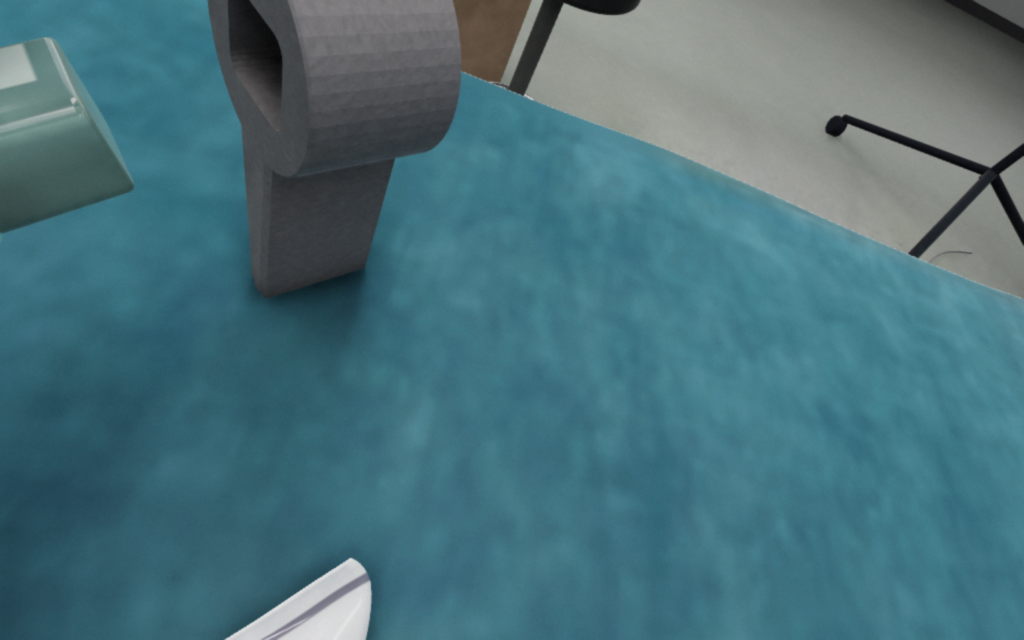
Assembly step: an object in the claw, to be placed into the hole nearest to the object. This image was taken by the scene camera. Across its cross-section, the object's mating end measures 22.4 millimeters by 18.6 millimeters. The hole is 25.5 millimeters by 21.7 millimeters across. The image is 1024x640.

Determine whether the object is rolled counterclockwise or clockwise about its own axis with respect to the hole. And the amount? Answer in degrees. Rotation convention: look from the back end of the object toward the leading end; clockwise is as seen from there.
counterclockwise, 5 degrees

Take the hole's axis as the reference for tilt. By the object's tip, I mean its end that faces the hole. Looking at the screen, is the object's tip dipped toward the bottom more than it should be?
No

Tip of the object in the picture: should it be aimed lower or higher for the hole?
lower

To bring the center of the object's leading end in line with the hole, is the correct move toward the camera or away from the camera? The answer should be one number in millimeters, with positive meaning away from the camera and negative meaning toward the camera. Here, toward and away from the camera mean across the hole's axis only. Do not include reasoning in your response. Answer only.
12

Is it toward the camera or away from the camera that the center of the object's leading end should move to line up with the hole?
away

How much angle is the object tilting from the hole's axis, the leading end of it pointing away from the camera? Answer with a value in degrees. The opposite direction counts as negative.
-10
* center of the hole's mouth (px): (254, 57)
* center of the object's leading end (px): (96, 115)
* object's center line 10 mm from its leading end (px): (28, 134)
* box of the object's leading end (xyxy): [48, 26, 141, 198]
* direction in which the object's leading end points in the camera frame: [0.83, -0.43, 0.36]
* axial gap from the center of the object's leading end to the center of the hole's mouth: 32 mm
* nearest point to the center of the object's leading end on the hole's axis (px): (70, 69)
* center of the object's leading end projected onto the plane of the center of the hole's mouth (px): (284, 95)
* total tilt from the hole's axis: 14 degrees
